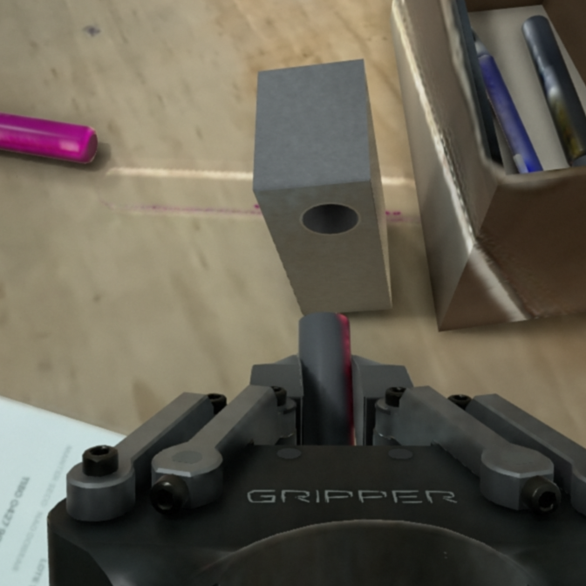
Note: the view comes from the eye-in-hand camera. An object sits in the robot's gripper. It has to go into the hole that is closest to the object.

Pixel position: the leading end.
(323,323)

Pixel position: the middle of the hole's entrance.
(330,219)

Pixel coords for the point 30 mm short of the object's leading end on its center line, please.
(326,423)

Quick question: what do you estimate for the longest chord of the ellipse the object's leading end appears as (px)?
52 px

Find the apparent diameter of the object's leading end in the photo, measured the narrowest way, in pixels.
23 px

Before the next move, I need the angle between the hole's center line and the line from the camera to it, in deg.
58°

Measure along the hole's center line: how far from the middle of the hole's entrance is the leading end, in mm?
36 mm

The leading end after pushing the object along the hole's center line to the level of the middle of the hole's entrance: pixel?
(322,219)

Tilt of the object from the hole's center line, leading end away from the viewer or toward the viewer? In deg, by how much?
away, 1°
